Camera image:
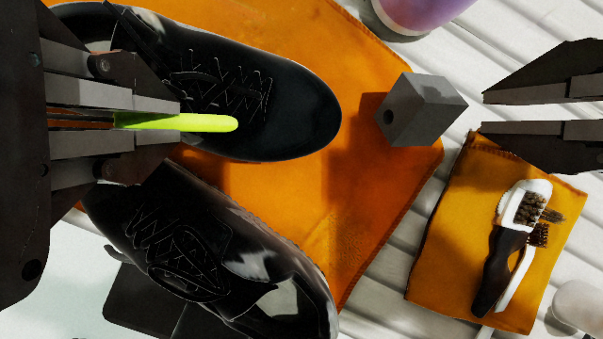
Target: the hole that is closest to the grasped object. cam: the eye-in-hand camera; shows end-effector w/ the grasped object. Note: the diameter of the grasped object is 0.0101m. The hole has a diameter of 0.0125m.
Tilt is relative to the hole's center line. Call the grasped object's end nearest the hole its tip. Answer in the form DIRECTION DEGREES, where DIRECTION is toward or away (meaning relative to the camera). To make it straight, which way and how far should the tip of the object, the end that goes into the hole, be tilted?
toward 15
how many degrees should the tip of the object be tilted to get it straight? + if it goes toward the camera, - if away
+15°
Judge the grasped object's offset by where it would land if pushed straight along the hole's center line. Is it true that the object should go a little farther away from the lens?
Yes
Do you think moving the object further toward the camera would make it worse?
Yes
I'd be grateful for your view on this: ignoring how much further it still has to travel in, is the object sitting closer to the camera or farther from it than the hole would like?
closer
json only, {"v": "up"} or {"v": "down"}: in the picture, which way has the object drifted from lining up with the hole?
{"v": "down"}
